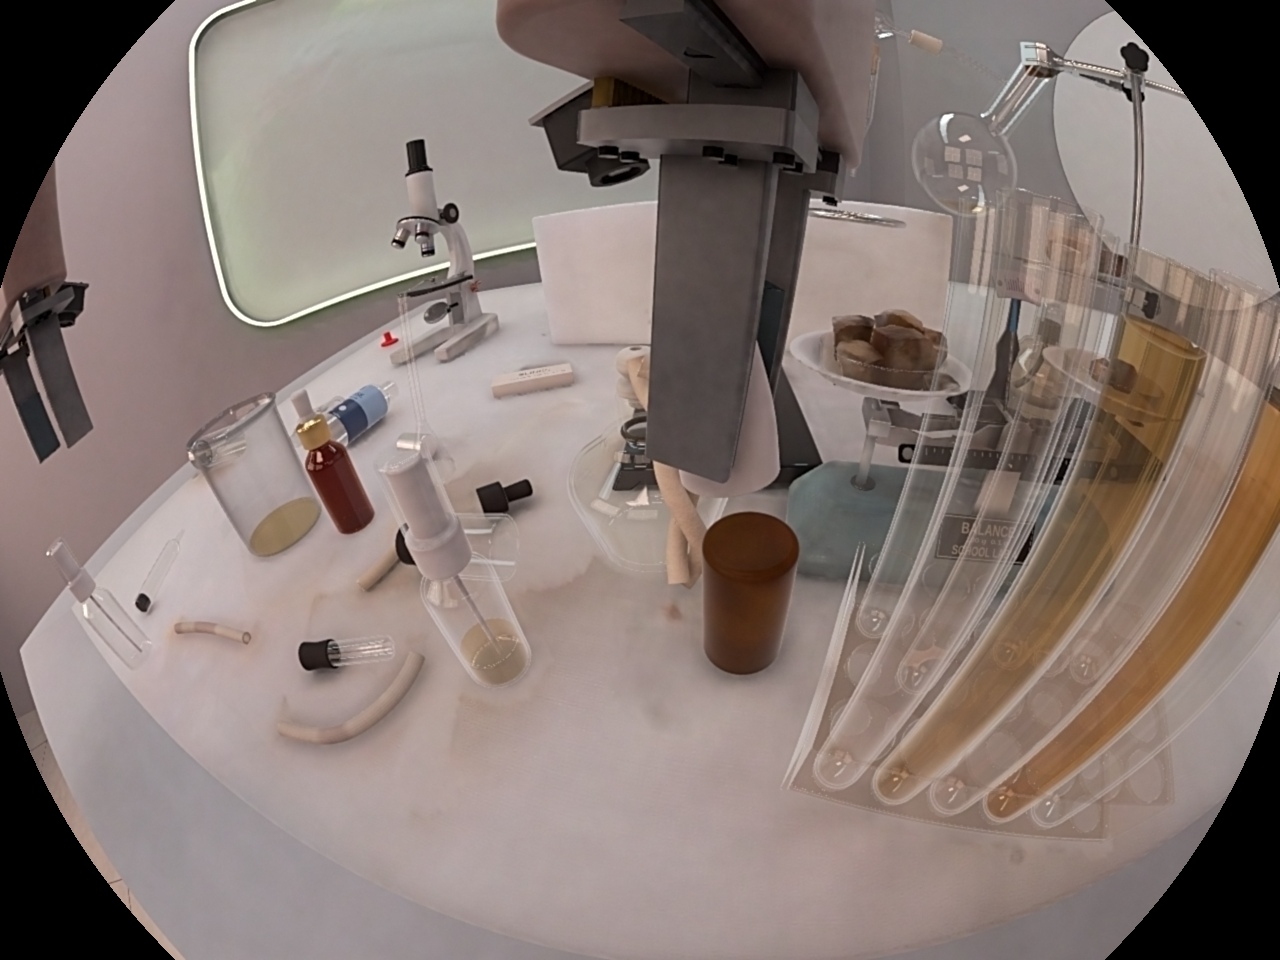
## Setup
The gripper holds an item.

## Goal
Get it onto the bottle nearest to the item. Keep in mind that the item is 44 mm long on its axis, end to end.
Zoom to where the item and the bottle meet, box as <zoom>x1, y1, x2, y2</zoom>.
<zoom>610, 400, 840, 630</zoom>
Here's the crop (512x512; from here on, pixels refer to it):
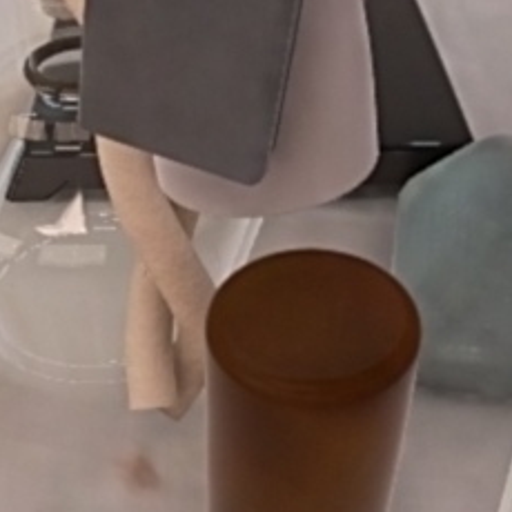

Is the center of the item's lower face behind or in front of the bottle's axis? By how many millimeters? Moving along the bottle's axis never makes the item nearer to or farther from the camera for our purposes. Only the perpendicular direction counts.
Behind, 4.0 mm

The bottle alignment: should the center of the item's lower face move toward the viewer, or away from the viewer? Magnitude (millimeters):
Toward, 4.0 mm

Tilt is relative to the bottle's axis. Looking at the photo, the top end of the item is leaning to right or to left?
left

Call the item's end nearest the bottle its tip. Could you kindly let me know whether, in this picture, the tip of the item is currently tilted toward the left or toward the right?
The tip is tilted toward the right.

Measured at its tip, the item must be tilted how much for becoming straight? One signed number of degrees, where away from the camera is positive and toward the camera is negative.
+6.7°
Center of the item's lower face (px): (267, 162)
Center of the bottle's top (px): (315, 308)
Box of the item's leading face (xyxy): [158, 114, 377, 219]
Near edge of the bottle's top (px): (312, 385)
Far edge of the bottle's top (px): (316, 242)
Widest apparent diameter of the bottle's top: 209 px
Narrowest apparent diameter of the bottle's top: 141 px
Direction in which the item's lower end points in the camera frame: [0.21, 0.88, 0.44]
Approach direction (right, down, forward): [0.10, 0.82, 0.57]
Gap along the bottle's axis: 22.1 mm
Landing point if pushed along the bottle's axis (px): (264, 287)
